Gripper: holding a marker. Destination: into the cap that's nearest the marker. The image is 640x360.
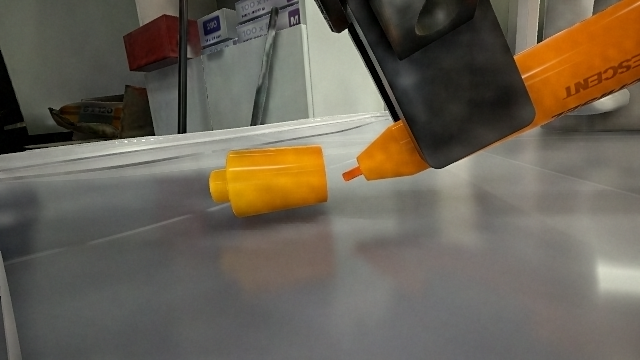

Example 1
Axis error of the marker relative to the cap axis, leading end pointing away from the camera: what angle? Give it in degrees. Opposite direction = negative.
16
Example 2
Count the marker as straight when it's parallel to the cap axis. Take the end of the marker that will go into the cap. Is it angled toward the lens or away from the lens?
Away from the lens
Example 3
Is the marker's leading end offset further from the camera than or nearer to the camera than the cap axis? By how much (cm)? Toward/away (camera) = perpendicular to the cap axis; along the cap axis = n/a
Unclear from this view: probably between 1.80 cm nearer and 0.10 cm nearer. I'd look again from closer, or from another side.
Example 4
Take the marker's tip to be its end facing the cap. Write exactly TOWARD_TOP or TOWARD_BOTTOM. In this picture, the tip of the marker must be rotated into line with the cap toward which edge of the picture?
TOWARD_TOP
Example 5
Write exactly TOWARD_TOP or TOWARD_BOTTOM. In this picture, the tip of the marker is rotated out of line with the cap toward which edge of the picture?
TOWARD_BOTTOM
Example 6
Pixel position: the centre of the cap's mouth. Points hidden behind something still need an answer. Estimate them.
(323, 173)
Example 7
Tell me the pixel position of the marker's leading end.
(344, 177)
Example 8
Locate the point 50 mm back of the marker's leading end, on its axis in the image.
(540, 84)
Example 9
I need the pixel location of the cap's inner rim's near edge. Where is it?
(325, 172)
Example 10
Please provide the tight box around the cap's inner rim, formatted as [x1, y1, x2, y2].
[320, 149, 327, 197]
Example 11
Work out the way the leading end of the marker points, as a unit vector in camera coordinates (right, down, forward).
[-0.88, 0.42, 0.21]
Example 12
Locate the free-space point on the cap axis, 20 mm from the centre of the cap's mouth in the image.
(393, 164)
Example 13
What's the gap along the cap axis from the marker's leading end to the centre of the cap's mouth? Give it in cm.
0.49 cm
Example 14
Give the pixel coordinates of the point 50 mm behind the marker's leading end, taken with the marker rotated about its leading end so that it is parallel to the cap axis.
(524, 155)
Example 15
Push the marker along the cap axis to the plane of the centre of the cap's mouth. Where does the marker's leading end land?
(325, 179)
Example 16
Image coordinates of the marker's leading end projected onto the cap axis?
(340, 171)
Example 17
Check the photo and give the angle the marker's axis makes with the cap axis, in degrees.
24°
